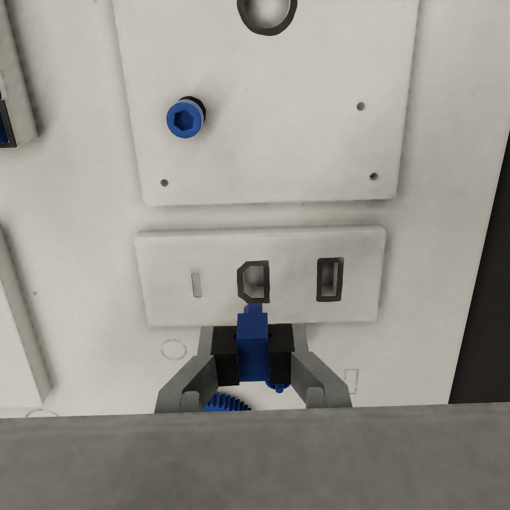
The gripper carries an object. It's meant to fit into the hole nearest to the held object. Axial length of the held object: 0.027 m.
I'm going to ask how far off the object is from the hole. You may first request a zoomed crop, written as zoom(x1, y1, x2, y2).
zoom(170, 230, 340, 400)
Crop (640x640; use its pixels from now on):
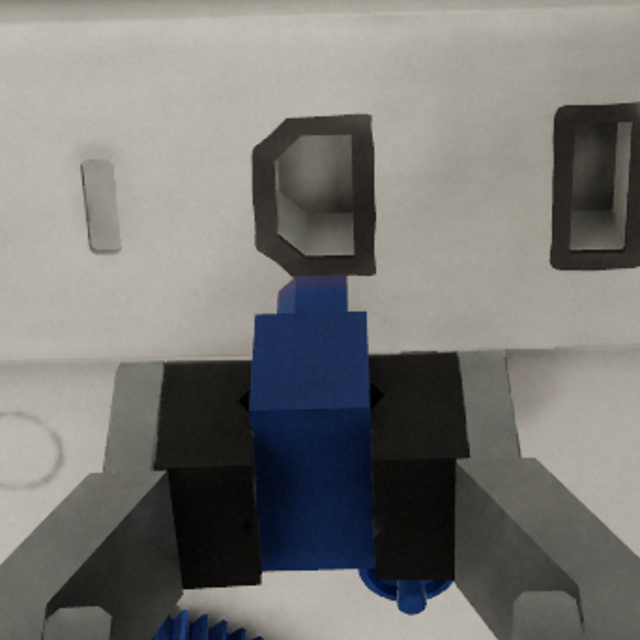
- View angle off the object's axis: 36 degrees
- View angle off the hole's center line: 30 degrees
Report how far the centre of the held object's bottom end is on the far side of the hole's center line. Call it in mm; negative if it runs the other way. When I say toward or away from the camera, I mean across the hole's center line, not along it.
+3.5
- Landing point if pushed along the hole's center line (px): (314, 221)
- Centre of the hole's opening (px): (314, 198)
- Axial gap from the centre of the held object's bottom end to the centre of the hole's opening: 25.4 mm
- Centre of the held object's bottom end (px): (314, 336)
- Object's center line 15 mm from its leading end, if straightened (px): (314, 417)
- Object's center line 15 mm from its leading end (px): (314, 418)
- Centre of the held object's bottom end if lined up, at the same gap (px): (314, 311)
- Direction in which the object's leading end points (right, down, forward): [0.00, -0.46, 0.89]
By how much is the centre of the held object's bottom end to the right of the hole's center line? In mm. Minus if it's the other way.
+0.1
